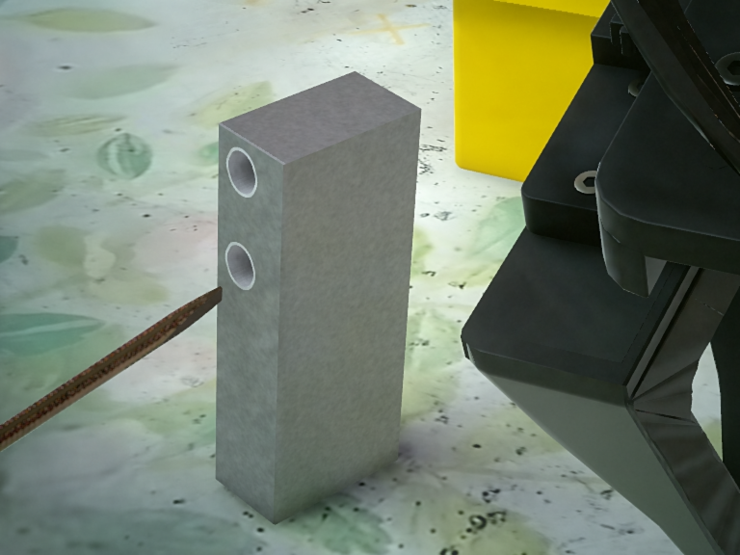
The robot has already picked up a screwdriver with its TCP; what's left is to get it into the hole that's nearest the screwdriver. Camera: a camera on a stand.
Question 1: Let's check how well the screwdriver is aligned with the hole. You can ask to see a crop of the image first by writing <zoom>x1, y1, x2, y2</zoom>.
<zoom>110, 180, 310, 380</zoom>
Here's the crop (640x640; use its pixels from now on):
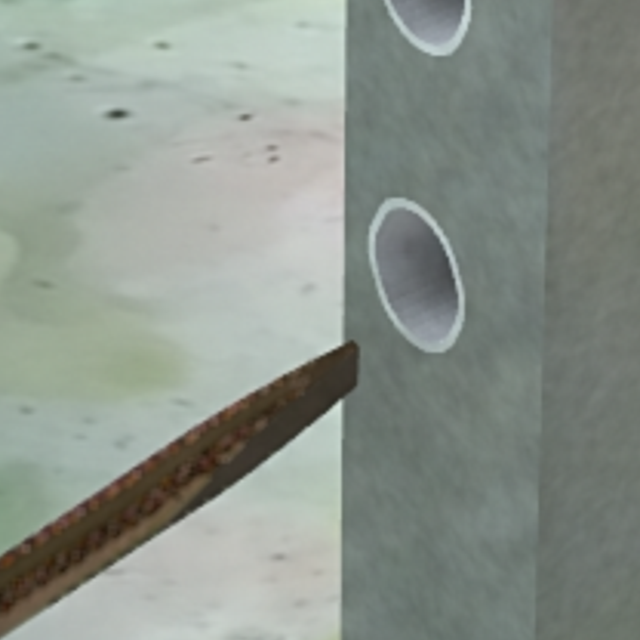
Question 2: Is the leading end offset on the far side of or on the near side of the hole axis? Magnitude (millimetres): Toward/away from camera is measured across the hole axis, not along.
far side, 7.2 mm
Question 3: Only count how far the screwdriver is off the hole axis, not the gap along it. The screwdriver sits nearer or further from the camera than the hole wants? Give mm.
Further, 7.2 mm.
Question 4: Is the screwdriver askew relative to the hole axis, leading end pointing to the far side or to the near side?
near side
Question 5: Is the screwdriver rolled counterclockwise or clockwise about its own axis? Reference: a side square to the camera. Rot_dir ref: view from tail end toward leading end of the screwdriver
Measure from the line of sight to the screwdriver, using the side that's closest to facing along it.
counterclockwise
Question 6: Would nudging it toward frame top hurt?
No
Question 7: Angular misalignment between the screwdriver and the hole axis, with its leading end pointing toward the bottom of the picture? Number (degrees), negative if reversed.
-8.9
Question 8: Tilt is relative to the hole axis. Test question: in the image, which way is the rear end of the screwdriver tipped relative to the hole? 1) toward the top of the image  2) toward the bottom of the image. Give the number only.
2
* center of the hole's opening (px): (416, 275)
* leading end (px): (355, 362)
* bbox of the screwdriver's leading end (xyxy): [350, 337, 360, 388]
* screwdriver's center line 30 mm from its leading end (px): (42, 569)
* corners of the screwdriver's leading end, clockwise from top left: (350, 337), (360, 346), (359, 388), (350, 378)
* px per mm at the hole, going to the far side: 7.1
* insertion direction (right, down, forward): [0.74, -0.34, 0.58]
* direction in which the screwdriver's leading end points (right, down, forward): [0.74, -0.51, 0.44]
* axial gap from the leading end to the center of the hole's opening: 3.6 mm
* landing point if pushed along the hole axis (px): (392, 346)
